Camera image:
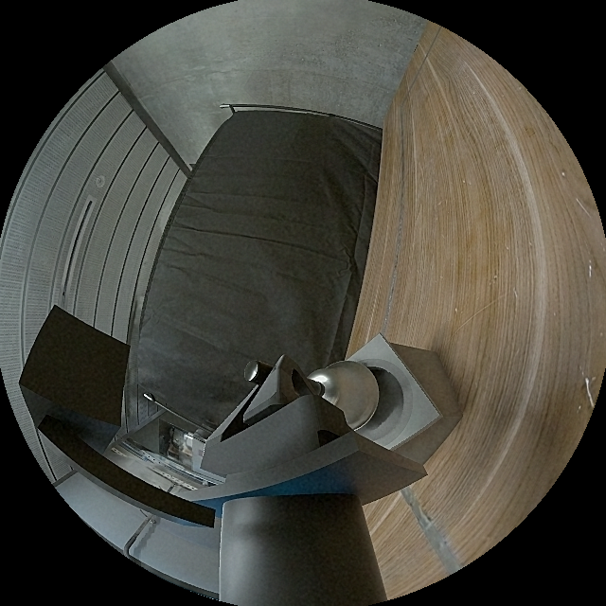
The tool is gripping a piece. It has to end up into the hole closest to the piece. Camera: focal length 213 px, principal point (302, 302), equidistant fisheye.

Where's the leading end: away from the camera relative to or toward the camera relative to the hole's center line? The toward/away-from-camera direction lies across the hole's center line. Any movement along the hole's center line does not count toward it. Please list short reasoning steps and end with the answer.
Leading end at (343, 396), hole at (365, 403)
Gap along the axis ≈ 6.4 mm
Pushed straight in, it lands at (345, 397)
Its miss has a component of 20.7 px away from the camera
Scale that way ≈ 0.85 px/mm
Offset = 20.7 / 0.85 = 24.4 mm
So: away
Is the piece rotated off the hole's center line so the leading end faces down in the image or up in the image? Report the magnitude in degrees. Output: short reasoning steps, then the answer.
Leading end at (343, 396)
50 mm back along its center line: (318, 390)
If it were straight, that would be at (314, 387)
The difference has a component of 2.3 px down in the image
At about 1.15 px/mm, that's 2.3 / 1.15 = 2.0 mm
Its rear end leans asin(2.0 / 50) = 2° that way, so its leading end points up in the image
So: up, 2 deg
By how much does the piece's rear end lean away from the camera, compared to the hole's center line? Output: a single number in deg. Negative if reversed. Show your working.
Leading end at (343, 396)
50 mm back along its center line: (318, 390)
If it were straight, that would be at (314, 387)
The difference has a component of 4.1 px toward the camera
At about 0.92 px/mm, that's 4.1 / 0.92 = 4.5 mm
Its rear end leans asin(4.5 / 50) = 5° that way, so its leading end points away from the camera
So: -5
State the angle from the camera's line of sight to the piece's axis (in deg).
26 deg
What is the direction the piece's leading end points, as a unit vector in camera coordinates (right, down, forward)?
[0.57, 0.45, 0.69]
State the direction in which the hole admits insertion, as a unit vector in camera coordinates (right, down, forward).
[0.62, 0.49, 0.61]
